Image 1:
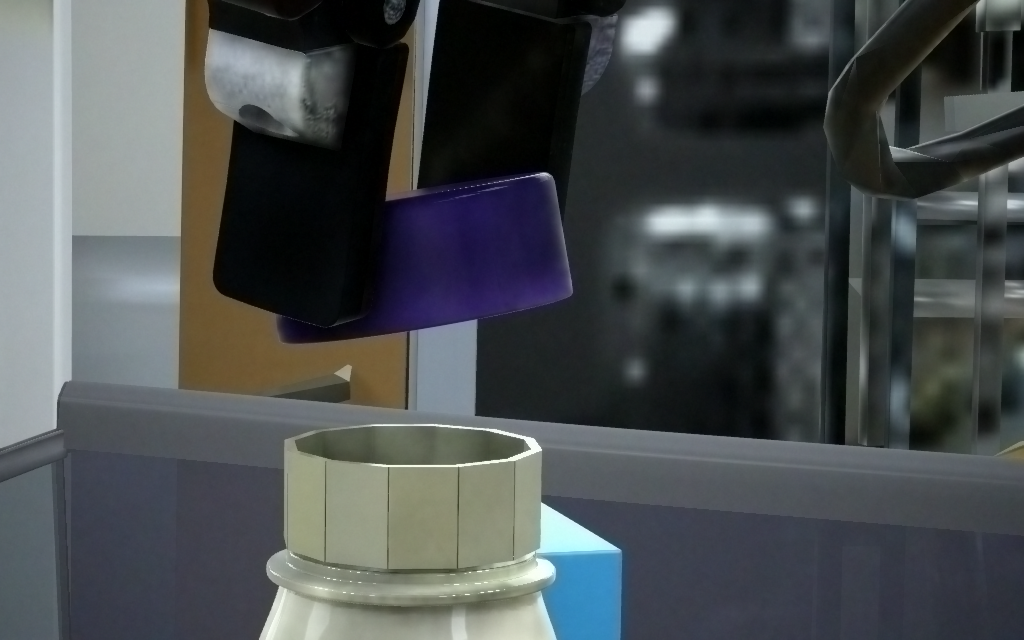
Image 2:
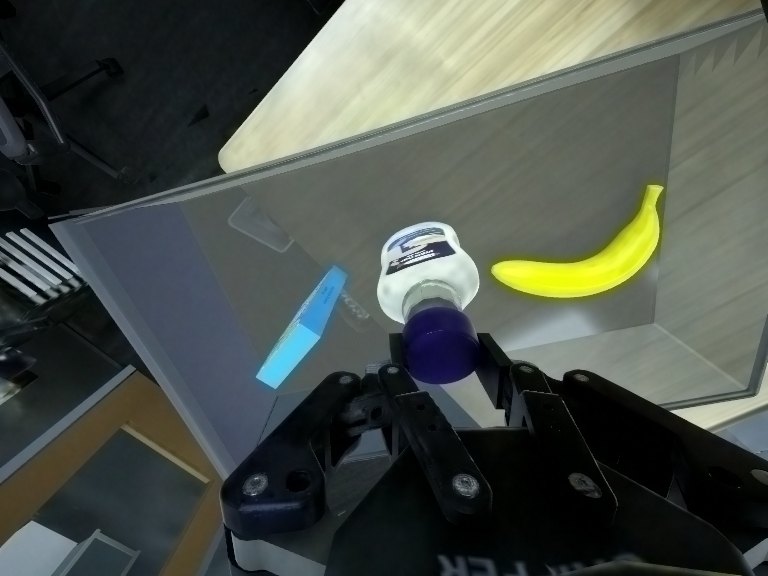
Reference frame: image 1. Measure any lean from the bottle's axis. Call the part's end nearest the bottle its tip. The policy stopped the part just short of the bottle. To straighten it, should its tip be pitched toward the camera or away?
Its tip should be pitched away from the camera.
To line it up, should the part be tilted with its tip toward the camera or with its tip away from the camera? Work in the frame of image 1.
Tilt it 4° with its tip away from the camera.
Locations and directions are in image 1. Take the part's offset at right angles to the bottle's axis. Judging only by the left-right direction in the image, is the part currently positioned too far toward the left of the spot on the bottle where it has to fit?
No
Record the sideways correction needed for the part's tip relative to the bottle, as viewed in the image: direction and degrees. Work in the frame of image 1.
Left, 11°
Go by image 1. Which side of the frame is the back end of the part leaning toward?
Left
